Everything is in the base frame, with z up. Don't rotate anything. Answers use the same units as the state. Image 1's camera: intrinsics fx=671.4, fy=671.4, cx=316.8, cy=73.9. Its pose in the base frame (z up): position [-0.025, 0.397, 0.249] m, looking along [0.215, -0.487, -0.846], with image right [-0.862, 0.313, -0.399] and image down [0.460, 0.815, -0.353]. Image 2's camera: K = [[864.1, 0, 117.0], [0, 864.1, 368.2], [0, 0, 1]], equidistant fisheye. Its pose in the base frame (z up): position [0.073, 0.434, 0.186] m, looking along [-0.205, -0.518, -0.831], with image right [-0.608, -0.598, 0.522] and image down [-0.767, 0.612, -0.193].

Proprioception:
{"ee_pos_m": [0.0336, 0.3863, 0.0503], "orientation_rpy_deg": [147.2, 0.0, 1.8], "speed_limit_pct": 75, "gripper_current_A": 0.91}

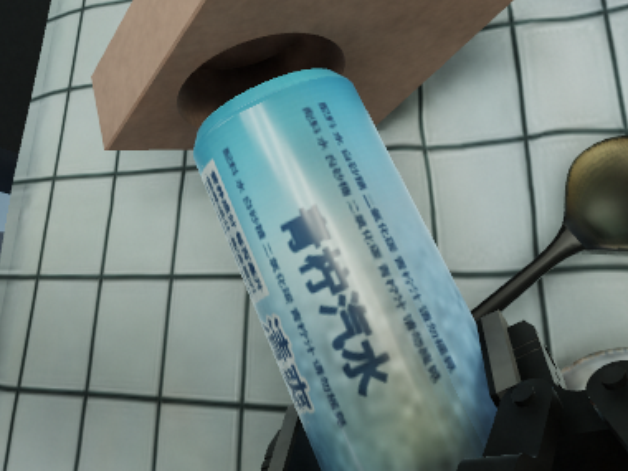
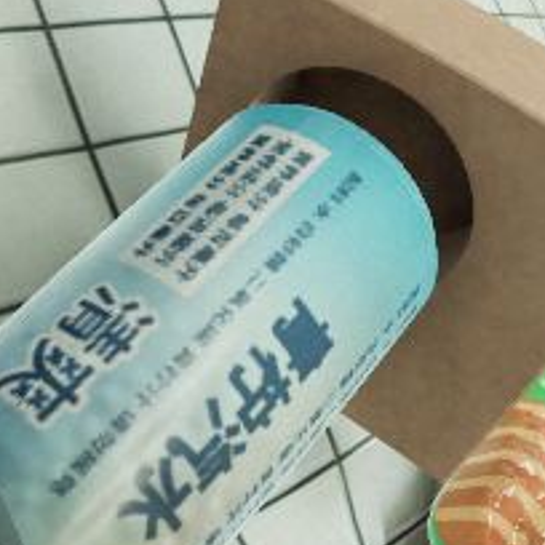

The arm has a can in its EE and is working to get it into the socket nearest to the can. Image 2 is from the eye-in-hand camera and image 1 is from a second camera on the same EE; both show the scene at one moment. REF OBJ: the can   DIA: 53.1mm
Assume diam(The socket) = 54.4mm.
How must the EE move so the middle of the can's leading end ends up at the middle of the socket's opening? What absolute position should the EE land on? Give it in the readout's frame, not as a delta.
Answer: [0.0331, 0.3784, 0.0498]
